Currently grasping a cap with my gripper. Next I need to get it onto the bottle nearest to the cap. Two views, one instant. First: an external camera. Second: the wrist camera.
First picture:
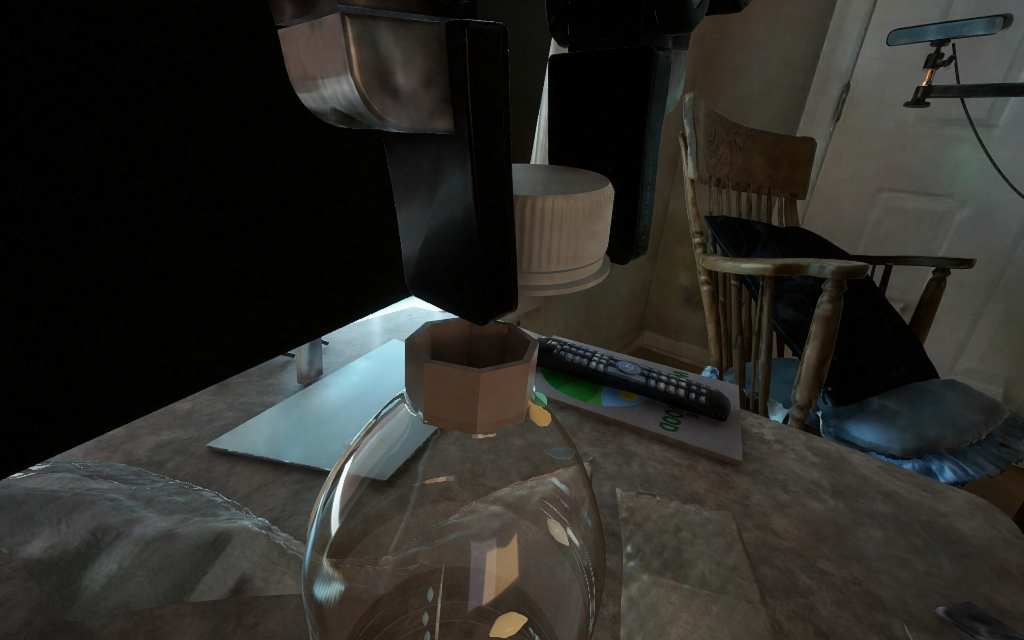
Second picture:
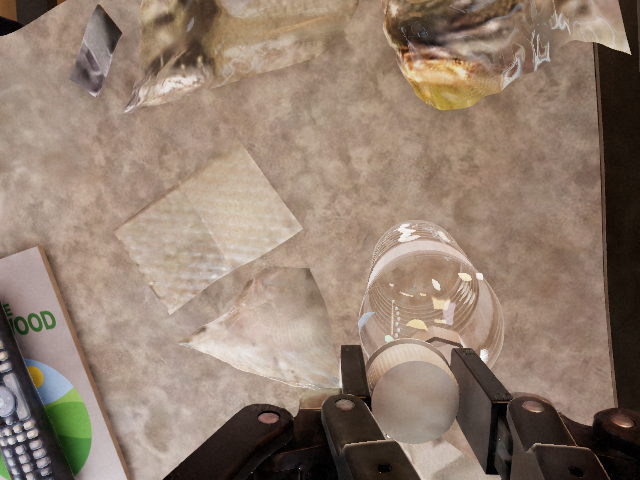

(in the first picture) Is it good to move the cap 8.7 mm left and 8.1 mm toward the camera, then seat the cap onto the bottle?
No. Tilt the cap's tail end 4° right and 8° away from the camera, pivoting on its leading end. Then make that move, and push it straight on.
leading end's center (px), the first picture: (527, 262)
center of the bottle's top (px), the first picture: (474, 340)
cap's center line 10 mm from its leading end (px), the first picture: (529, 209)
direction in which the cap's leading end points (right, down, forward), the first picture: [-0.02, 0.87, 0.49]
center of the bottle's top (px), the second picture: (439, 369)
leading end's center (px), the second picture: (406, 381)
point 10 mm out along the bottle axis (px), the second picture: (441, 381)
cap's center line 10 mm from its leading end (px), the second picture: (411, 394)
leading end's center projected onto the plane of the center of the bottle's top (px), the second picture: (405, 365)
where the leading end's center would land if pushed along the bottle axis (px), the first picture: (520, 327)
